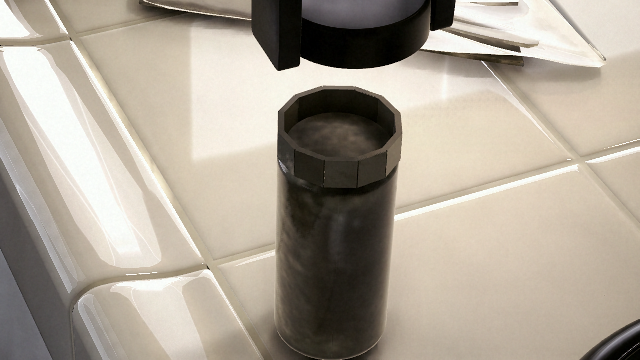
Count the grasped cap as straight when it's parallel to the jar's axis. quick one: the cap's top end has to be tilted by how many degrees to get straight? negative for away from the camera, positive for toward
+3°

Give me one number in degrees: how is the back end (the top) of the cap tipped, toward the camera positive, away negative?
-3°

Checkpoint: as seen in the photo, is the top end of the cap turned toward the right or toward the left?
left

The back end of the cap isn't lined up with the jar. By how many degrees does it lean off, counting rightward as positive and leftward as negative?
-3°

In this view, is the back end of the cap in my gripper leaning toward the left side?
Yes

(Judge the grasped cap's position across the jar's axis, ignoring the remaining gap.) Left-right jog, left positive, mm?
2.7 mm

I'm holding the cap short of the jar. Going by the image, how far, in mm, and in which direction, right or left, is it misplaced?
2.7 mm, right

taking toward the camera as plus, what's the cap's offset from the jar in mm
-3.0 mm

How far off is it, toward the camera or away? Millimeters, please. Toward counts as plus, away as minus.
-3.0 mm
